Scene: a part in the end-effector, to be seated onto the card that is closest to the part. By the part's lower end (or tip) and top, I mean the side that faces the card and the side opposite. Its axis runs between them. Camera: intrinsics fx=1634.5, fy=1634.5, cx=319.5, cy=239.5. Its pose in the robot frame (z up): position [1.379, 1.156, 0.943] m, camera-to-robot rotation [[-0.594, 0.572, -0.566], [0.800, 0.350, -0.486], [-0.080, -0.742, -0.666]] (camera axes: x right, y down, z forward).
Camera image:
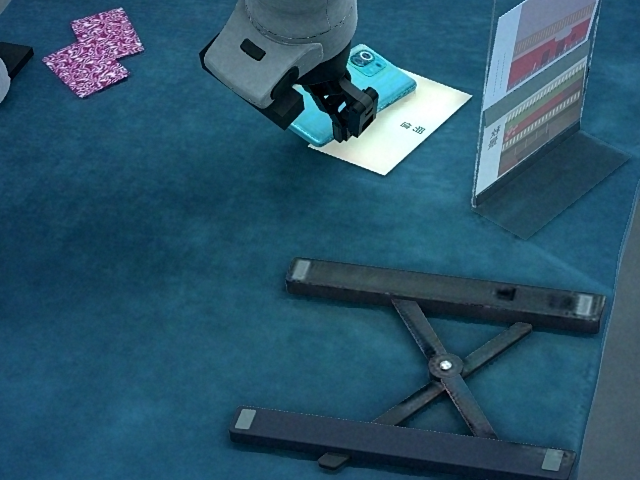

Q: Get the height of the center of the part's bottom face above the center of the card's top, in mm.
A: 27.0 mm
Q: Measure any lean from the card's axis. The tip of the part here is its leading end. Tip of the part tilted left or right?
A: Left
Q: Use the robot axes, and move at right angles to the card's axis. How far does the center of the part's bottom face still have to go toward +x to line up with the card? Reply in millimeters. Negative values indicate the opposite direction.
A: -24.7
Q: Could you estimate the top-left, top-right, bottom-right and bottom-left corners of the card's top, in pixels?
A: (303, 144), (391, 65), (473, 94), (387, 178)
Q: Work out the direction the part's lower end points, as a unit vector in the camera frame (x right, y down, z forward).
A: [-0.28, 0.69, 0.67]
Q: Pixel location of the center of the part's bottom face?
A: (341, 98)
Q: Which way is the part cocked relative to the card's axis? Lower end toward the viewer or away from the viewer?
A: away
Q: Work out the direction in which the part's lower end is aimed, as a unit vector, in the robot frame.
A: [0.18, -0.31, -0.93]
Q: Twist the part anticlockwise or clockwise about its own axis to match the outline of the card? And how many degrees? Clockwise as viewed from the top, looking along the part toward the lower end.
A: anticlockwise, 1 deg
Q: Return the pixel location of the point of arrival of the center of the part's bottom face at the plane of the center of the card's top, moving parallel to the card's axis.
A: (343, 121)
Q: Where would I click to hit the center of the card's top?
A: (389, 119)
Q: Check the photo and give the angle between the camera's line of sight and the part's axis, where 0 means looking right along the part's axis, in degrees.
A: 53 deg
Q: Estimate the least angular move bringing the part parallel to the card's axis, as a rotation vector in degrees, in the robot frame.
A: [18, 11, 0]
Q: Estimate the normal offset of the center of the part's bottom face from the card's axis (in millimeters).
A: 42.6 mm
